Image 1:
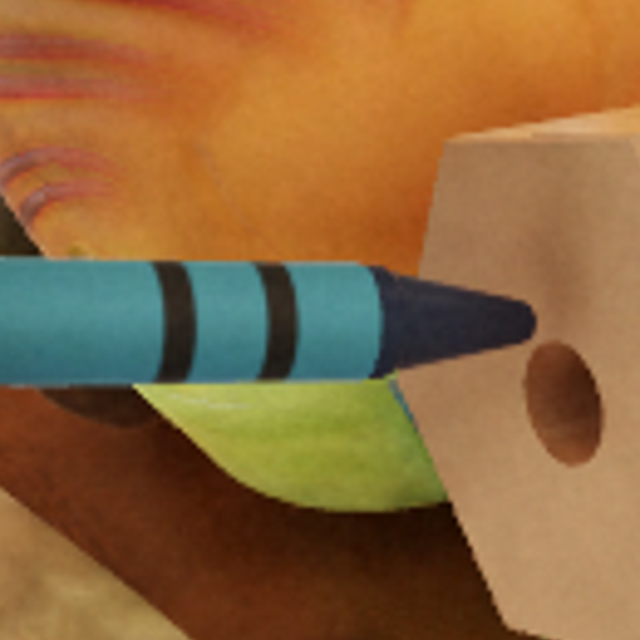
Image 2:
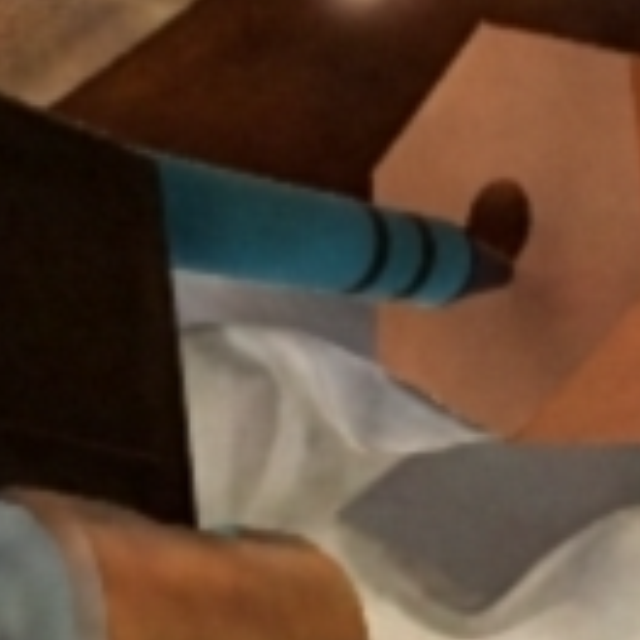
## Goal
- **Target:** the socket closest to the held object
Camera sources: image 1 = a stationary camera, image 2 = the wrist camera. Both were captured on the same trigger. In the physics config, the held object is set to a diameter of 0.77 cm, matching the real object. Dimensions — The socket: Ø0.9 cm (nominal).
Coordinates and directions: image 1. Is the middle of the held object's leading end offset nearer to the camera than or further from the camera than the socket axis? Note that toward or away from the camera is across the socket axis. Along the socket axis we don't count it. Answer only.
Nearer
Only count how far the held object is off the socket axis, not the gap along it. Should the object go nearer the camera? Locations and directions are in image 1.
No
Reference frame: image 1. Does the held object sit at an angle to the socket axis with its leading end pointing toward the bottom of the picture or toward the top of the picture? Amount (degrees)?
Down, 12°
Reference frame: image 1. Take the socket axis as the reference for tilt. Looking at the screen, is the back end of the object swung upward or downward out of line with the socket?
upward
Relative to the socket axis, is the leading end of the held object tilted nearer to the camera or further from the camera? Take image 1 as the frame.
Nearer
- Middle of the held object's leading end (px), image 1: (532,322)
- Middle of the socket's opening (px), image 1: (562,403)
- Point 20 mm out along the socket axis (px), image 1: (317,470)
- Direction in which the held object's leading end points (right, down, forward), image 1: [0.88, -0.03, 0.47]
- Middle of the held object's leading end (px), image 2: (504,273)
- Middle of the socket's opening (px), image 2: (498,224)
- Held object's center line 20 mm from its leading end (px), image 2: (382,253)
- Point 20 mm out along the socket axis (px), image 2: (335,201)
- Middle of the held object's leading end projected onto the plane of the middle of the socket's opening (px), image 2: (521,275)
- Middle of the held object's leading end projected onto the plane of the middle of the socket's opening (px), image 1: (557,316)
